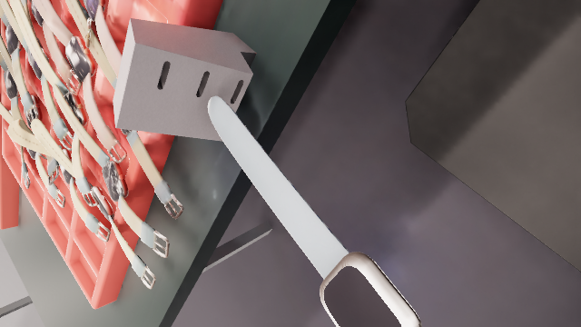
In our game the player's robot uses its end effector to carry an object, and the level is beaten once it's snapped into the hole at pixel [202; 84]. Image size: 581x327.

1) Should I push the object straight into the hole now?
No. Swing the object's rear end 10° left and 5° to the near side, pivoting on its leading end. Shift the object 8.9 mm to the near side. Then guide it straight in.
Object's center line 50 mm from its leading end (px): [247, 151]
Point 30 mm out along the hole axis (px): [214, 112]
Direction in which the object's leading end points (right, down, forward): [-0.55, -0.67, 0.51]
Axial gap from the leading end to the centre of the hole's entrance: 6.8 mm
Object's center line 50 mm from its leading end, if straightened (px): [231, 153]
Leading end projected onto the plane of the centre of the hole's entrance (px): [207, 95]
